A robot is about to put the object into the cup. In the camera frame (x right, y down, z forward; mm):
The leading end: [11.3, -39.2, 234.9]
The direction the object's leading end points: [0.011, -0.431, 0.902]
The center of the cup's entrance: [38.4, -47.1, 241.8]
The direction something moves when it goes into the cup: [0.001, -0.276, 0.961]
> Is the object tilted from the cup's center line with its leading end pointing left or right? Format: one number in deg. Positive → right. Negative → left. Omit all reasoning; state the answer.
1

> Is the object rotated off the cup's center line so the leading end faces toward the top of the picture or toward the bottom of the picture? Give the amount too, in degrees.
9 degrees up

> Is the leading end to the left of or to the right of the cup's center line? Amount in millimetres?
27.0 mm left

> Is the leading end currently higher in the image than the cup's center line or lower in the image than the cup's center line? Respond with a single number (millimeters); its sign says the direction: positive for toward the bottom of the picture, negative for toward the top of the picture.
5.7
